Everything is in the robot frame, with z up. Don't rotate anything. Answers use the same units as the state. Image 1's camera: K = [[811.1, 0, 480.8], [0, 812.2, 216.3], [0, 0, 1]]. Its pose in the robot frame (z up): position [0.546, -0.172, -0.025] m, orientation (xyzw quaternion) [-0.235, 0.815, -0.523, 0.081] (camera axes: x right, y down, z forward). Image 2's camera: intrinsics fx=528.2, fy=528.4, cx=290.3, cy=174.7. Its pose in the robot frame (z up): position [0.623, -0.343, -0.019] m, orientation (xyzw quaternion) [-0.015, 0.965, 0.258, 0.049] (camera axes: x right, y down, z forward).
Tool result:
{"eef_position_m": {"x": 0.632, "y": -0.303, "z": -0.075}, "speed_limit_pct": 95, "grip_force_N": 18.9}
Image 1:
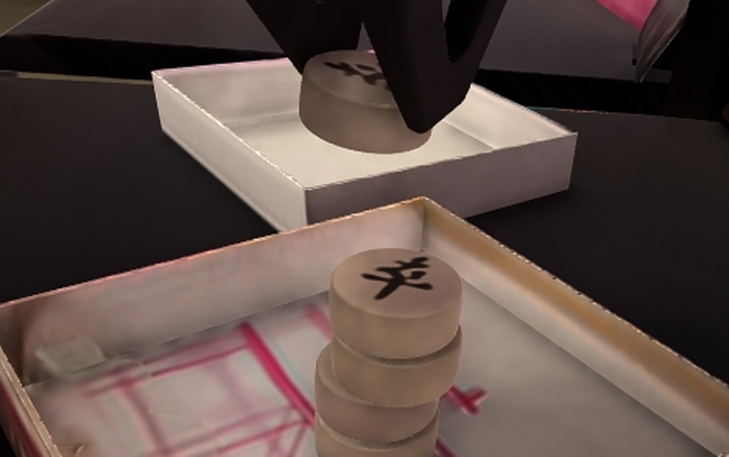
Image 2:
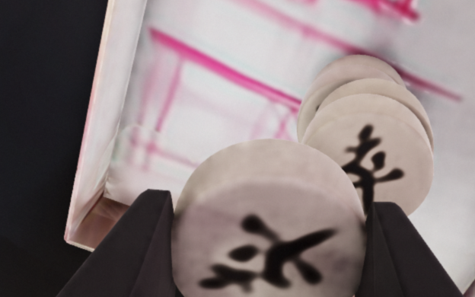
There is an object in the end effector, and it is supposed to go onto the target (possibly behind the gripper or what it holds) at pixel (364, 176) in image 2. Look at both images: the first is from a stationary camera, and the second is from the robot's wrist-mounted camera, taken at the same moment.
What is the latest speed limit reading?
95%

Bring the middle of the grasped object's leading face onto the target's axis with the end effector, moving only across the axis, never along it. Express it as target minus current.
{"x": -0.015, "y": 0.007, "z": 0.000}
